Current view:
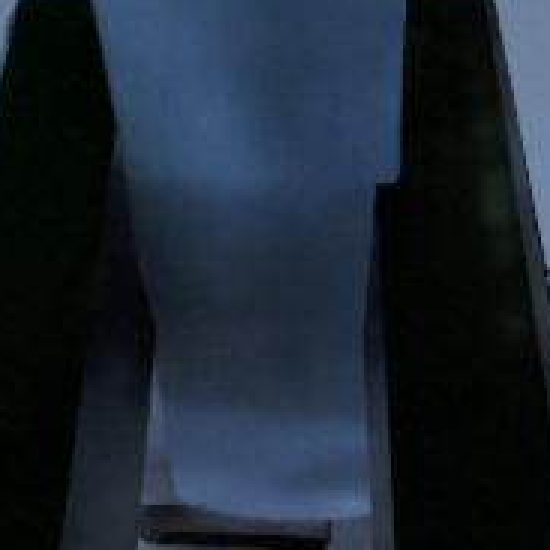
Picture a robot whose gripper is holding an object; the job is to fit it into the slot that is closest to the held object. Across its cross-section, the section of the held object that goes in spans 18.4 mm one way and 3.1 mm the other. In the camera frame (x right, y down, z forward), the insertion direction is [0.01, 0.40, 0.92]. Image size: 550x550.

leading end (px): (280, 506)
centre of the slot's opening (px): (234, 526)
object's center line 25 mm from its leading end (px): (274, 438)
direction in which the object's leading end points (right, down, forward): [0.02, 0.47, 0.88]
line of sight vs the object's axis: 12°
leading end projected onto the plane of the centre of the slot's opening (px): (281, 517)

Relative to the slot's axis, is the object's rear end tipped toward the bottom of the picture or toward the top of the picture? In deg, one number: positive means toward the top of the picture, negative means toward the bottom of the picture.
+5

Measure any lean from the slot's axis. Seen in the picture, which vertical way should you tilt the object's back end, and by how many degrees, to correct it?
Down, 5°

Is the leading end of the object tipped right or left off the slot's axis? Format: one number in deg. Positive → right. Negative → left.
0

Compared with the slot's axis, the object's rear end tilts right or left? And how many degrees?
0°

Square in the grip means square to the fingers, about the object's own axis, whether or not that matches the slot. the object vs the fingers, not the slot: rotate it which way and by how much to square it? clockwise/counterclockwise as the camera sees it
counterclockwise, 4°

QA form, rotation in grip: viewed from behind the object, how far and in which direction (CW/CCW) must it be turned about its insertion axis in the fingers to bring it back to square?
4° CCW

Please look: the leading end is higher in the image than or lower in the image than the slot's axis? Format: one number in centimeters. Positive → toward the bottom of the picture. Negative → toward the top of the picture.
-0.1

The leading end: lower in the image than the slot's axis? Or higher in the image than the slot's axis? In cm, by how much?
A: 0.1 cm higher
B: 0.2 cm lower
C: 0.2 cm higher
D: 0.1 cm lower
A
